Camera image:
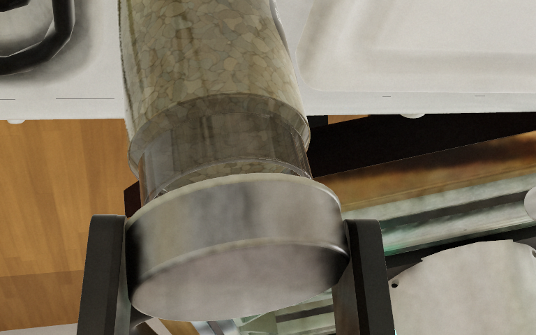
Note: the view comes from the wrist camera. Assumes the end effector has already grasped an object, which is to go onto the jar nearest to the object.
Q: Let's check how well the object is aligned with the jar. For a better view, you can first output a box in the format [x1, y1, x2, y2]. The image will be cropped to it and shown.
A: [50, 5, 380, 335]
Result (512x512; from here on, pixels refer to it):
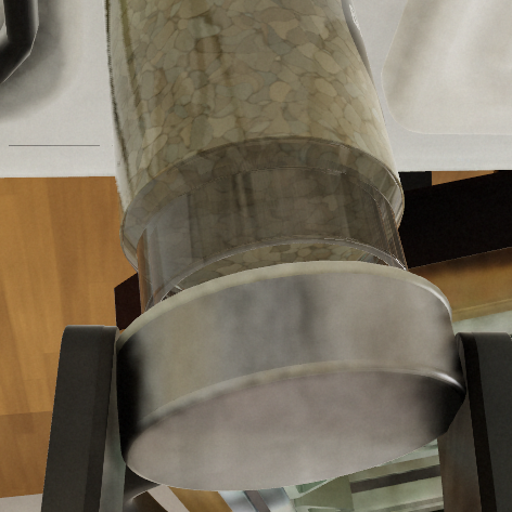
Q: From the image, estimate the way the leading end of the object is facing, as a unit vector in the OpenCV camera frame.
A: [-0.17, -0.86, 0.47]
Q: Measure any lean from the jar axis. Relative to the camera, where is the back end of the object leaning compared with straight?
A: Away from the camera
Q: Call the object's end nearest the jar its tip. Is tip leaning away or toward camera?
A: toward
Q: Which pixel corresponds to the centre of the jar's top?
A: (279, 312)
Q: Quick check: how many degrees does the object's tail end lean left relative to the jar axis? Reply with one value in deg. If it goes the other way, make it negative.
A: 0
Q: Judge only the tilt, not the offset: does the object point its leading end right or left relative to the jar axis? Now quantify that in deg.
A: 0 degrees
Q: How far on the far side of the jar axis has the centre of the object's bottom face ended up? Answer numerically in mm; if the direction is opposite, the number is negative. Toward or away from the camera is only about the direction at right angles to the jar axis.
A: -5.1
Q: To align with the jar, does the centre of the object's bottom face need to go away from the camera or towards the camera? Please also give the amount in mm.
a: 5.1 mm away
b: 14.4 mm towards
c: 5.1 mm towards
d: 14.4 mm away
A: a
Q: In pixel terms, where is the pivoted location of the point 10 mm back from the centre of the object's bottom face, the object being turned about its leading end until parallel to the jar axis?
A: (295, 409)
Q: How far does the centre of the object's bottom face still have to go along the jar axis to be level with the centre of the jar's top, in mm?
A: 7.3 mm
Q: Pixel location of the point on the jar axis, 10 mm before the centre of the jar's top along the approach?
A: (290, 375)
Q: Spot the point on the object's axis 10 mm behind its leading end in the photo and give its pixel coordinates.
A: (295, 411)
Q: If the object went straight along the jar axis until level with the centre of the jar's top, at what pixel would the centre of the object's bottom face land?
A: (276, 295)
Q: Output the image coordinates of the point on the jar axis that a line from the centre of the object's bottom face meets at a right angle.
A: (287, 358)
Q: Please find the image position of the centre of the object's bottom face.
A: (283, 341)
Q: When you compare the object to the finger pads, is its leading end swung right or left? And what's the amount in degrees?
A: left, 8 degrees
